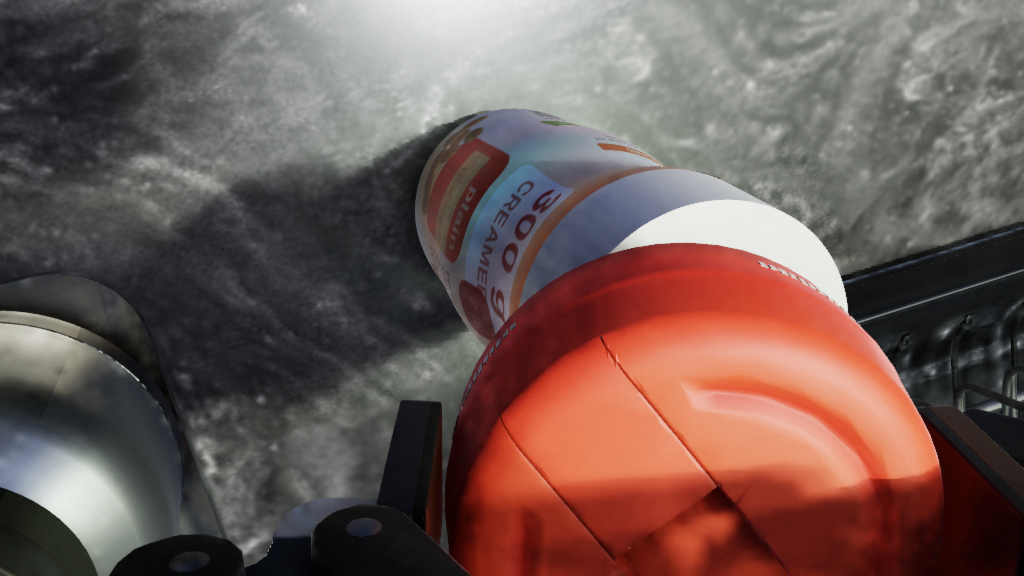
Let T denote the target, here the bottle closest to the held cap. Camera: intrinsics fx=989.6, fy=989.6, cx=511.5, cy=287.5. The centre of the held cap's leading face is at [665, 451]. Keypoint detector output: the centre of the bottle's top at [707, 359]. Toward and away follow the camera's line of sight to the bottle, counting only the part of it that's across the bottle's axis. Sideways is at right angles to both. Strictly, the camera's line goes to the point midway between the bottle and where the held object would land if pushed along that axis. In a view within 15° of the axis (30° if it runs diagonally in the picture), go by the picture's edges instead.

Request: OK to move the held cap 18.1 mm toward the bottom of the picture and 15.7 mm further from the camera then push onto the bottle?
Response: No. That move goes the wrong way. Swing the held cap's rear end 12° toward the top of the picture and 9° further from the camera, pivoting on its leading end. Move the held cap 18.1 mm toward the top of the picture and 15.7 mm further from the camera. Then push it straight on.

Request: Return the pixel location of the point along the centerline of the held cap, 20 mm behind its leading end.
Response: [686, 515]

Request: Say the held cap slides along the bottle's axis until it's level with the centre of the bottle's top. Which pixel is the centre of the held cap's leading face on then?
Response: [599, 381]
